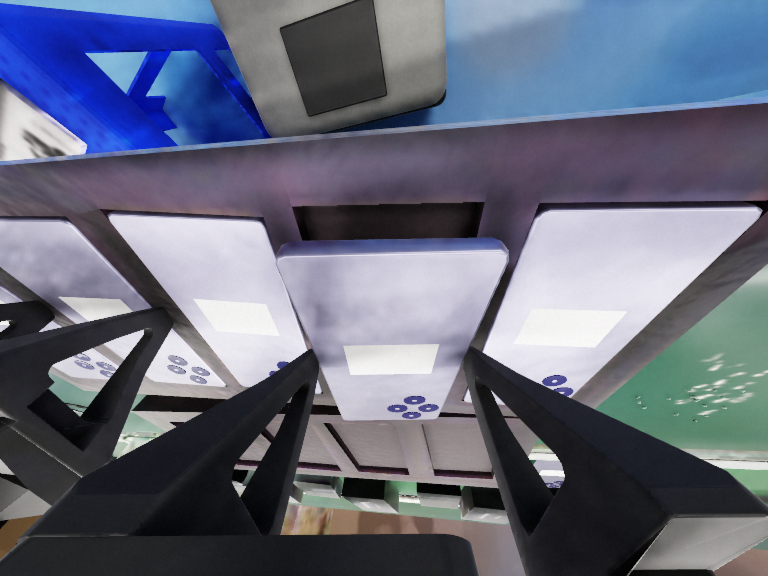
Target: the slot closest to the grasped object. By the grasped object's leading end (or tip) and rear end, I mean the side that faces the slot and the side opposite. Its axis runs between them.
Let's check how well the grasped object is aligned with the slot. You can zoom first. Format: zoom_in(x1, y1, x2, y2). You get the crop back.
zoom_in(230, 100, 600, 470)
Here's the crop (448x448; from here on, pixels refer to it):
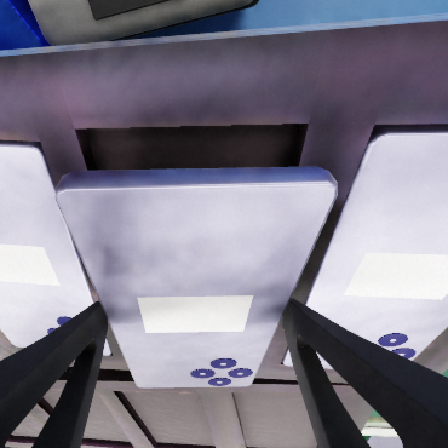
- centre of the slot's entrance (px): [194, 284]
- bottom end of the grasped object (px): [194, 314]
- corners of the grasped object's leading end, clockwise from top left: [58, 168], [333, 163], [249, 373], [138, 374]
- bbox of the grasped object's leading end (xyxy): [58, 163, 333, 374]
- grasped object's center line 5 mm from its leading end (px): [194, 324]
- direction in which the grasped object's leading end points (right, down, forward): [-0.01, -0.69, 0.73]
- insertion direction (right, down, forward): [0.09, -0.64, 0.77]
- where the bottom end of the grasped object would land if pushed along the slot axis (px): [196, 288]
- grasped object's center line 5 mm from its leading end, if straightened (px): [193, 323]
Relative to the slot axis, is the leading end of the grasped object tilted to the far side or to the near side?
near side
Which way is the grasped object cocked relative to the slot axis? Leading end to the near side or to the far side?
near side
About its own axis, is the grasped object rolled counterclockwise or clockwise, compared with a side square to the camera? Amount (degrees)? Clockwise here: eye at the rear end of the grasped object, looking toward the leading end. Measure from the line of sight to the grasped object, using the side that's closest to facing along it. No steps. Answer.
clockwise, 1.1 degrees
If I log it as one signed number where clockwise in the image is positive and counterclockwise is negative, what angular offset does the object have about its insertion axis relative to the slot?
2.4°
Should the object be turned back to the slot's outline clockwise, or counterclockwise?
counterclockwise
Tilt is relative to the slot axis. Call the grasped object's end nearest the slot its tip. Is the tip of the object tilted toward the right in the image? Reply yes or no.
no
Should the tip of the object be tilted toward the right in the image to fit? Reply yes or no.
yes
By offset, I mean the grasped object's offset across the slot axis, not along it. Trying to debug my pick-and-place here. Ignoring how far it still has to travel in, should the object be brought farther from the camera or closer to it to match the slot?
Closer
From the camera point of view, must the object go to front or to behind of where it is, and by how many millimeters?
To front, 3.1 mm
